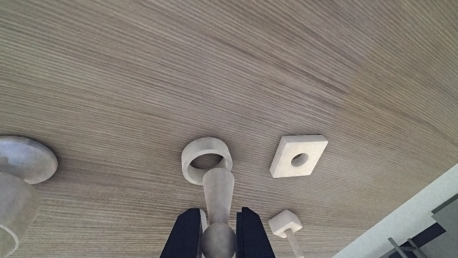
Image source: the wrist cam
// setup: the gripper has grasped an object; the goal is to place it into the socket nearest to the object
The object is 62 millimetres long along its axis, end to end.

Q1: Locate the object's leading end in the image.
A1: [218, 180]

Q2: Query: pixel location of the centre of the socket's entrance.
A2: [208, 168]

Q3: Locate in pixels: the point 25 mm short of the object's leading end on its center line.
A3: [218, 205]

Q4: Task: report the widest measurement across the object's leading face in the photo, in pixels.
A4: 32

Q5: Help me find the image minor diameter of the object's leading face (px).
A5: 25

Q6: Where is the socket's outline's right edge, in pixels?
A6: [227, 164]

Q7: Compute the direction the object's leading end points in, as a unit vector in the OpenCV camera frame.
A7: [-0.05, -0.43, 0.90]

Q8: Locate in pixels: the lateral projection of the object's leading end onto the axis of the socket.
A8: [210, 182]

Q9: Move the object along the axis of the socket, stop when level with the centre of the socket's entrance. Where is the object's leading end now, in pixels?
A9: [215, 167]

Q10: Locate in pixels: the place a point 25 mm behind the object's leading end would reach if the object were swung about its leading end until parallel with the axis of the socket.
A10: [225, 209]

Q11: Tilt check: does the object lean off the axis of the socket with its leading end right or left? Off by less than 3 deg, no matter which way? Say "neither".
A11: Right

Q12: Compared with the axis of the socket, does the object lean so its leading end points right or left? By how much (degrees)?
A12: 8.7 deg right

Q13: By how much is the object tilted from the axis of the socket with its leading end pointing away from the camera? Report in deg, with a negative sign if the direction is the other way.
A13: 12.8

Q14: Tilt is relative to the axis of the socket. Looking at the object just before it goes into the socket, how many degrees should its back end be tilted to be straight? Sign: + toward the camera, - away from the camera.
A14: -12.8°

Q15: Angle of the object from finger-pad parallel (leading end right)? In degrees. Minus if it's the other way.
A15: -1.8
